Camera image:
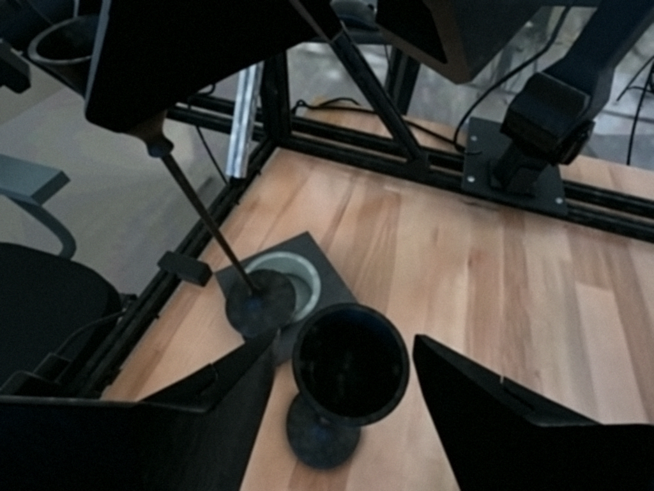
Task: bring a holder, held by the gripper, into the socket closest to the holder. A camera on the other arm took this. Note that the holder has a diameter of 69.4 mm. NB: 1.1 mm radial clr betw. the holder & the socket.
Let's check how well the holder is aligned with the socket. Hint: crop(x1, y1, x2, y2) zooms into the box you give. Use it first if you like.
crop(20, 40, 380, 400)
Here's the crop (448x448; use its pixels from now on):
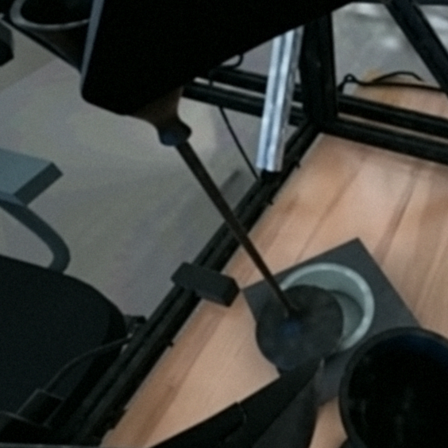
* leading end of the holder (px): (300, 325)
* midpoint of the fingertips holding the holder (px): (98, 77)
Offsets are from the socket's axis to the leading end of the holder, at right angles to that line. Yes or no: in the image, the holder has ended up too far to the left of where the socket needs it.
Yes
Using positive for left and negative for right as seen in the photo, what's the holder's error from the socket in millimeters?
+20.4 mm
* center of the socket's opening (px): (322, 306)
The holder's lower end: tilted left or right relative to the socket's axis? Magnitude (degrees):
right, 6°
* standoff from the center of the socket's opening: 4.5 mm
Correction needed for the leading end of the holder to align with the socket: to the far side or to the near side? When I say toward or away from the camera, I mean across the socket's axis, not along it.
far side
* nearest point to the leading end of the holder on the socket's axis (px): (321, 303)
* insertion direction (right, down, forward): [-0.04, 0.57, 0.82]
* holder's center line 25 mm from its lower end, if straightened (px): (296, 311)
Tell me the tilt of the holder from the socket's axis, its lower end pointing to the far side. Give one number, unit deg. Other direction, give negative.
1
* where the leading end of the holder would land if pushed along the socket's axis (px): (301, 328)
